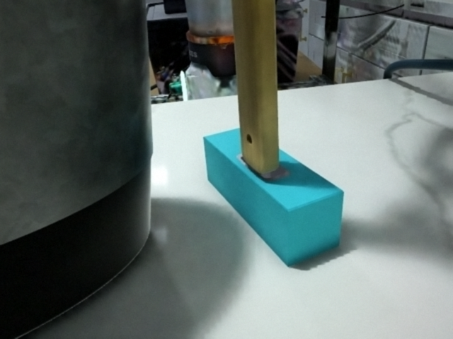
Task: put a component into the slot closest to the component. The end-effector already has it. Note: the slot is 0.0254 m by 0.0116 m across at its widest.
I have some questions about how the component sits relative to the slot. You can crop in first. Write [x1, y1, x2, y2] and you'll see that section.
[110, 0, 390, 280]
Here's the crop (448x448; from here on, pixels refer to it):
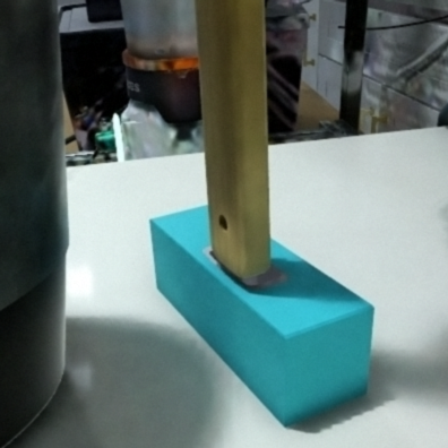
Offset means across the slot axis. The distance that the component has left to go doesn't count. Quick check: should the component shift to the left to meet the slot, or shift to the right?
It should shift to the right.
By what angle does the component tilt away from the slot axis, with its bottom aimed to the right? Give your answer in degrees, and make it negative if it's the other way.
1
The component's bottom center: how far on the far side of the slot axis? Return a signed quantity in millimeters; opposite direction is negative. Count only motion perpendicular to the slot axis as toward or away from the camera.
-6.0
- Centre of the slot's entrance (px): [242, 263]
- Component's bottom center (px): [238, 265]
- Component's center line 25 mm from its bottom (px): [234, 181]
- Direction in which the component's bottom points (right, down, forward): [0.09, 0.88, 0.47]
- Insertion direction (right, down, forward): [0.07, 0.88, 0.48]
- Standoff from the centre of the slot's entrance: 2.5 mm
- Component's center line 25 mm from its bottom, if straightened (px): [235, 181]
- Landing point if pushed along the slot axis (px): [239, 273]
